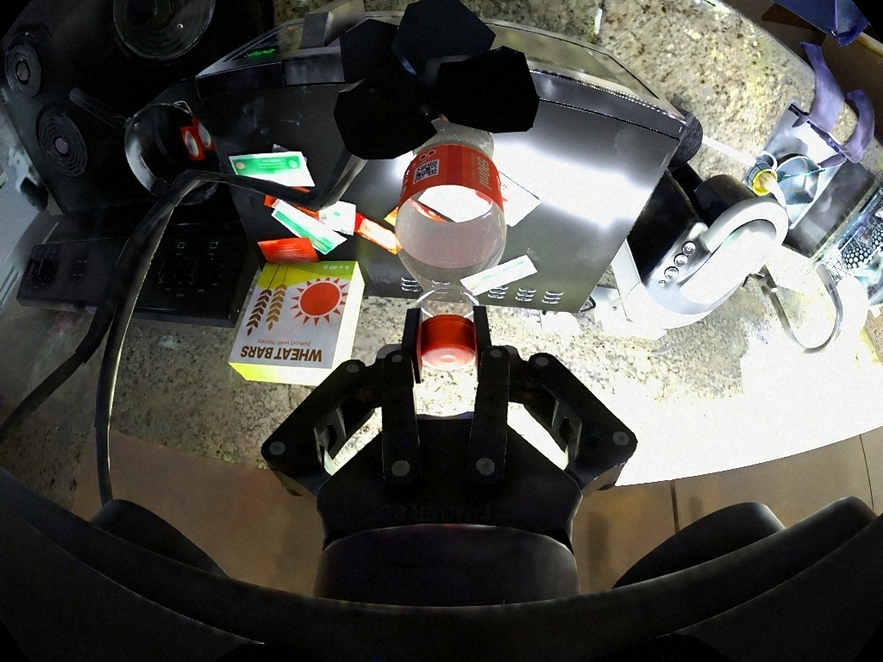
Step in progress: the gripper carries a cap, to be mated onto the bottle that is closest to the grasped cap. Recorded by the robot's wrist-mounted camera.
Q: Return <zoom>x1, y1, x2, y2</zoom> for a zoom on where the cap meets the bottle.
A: <zoom>390, 240, 520, 370</zoom>
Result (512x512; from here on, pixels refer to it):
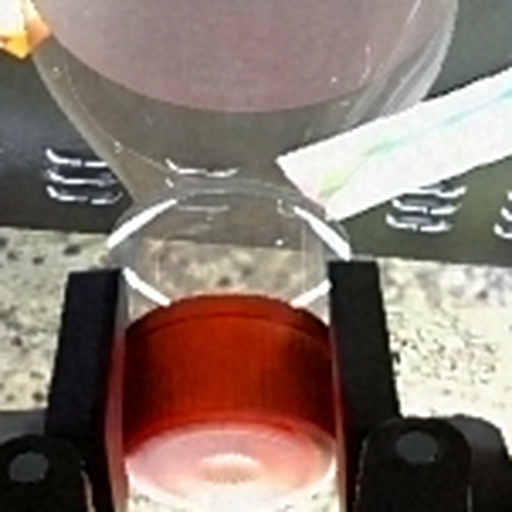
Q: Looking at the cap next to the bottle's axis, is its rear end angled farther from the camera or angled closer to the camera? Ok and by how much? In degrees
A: Farther, 0.7 deg
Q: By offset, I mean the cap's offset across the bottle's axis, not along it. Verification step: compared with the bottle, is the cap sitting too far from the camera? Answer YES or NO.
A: YES
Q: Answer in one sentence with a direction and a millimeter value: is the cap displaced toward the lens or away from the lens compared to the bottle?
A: It is displaced 3.0 mm away from the lens.
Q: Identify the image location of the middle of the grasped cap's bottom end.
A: (229, 355)
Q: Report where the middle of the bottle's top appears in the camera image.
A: (229, 264)
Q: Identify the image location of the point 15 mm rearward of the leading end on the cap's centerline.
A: (228, 455)
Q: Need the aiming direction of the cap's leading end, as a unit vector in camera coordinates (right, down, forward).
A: [0.01, -0.85, 0.52]
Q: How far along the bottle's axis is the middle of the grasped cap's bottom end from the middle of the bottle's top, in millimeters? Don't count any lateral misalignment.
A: 12.7 mm
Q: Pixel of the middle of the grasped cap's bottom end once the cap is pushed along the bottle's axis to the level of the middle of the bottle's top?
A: (231, 277)
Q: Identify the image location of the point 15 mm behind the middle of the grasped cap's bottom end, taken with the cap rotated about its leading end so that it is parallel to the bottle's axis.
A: (226, 454)
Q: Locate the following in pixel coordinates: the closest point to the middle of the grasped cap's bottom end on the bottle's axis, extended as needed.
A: (227, 342)
